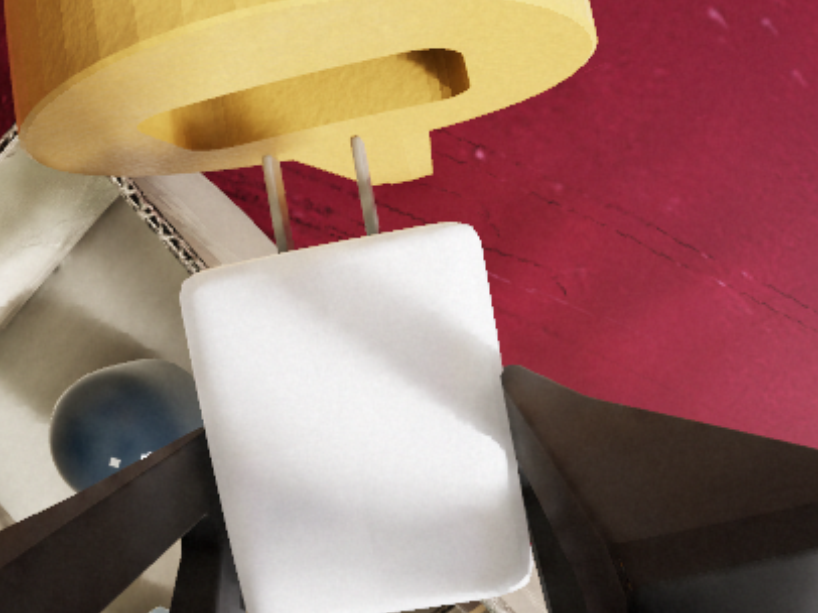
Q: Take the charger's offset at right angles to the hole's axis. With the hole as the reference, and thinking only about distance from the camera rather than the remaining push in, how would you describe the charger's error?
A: Closer to the camera than the target

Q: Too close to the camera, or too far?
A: Too close.

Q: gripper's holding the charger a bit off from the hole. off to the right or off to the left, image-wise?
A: to the left

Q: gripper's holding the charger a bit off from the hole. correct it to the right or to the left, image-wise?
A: to the right

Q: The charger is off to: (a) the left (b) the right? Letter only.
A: a
